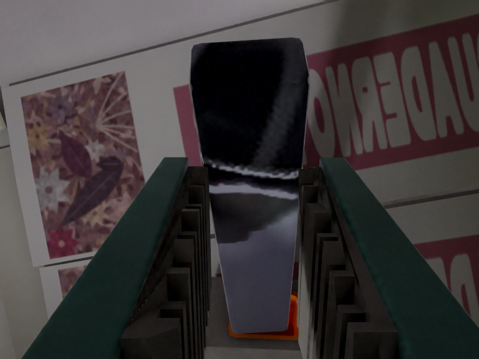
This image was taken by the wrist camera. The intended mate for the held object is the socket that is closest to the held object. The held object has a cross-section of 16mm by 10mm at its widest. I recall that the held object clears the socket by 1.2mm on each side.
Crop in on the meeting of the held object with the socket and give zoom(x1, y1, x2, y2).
zoom(150, 159, 350, 359)
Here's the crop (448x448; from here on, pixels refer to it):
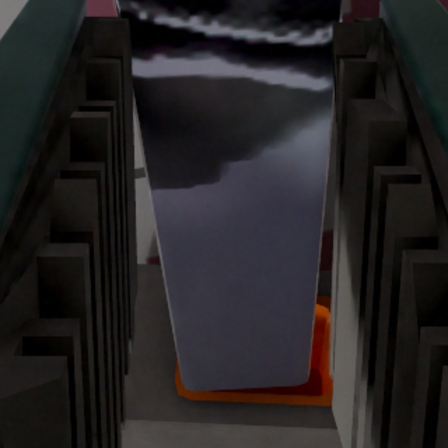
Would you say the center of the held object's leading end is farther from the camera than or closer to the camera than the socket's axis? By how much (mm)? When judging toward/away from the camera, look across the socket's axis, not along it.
2 mm closer
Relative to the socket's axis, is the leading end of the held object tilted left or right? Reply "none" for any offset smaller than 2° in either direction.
none
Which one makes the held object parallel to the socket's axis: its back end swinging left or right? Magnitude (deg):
0.7° right
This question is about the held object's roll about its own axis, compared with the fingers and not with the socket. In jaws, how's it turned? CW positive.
-2.9°
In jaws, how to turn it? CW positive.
+2.9°
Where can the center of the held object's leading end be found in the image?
[243, 352]
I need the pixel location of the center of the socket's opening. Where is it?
[261, 346]
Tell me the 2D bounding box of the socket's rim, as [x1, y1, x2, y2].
[188, 299, 333, 396]
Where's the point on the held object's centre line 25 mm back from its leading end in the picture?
[240, 265]
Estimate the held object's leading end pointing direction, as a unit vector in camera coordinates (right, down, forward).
[0.05, 0.60, 0.80]
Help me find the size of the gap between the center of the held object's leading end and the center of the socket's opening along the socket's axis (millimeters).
3
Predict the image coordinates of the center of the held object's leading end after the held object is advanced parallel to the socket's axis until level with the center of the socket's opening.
[243, 361]
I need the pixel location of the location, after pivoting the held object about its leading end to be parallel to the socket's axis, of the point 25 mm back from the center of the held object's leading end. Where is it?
[242, 266]
